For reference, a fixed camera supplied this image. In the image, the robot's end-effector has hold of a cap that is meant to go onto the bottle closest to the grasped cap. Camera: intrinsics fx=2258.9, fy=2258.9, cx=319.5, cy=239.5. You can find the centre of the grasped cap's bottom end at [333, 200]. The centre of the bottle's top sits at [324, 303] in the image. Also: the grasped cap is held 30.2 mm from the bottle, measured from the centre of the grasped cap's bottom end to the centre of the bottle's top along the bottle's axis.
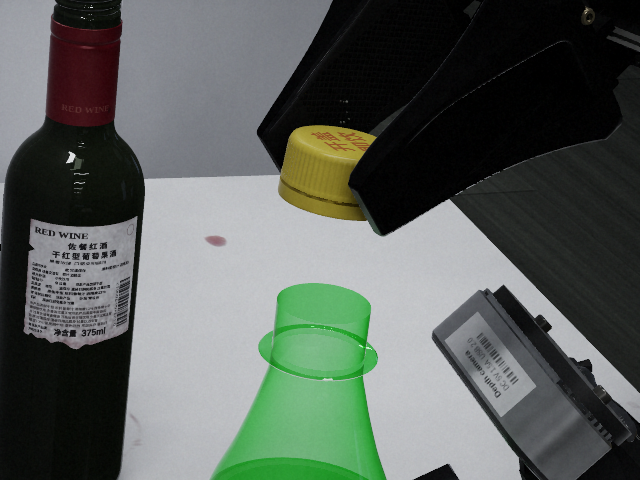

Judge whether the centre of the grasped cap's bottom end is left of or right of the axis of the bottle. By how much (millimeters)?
left, 0.7 mm
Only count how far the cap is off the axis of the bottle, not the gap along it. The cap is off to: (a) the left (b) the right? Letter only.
a
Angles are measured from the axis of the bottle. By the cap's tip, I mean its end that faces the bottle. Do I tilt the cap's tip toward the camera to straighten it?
No.
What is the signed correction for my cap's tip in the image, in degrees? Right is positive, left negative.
4.3°
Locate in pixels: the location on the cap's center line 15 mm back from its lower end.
[344, 148]
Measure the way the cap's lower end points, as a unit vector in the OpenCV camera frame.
[-0.18, 0.93, 0.32]
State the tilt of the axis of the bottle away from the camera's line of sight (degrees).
65.5°
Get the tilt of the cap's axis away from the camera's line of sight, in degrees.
72.6°
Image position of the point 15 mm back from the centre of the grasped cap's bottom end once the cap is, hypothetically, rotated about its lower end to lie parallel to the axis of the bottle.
[339, 148]
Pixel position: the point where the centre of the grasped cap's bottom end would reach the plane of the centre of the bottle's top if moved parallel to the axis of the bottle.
[321, 302]
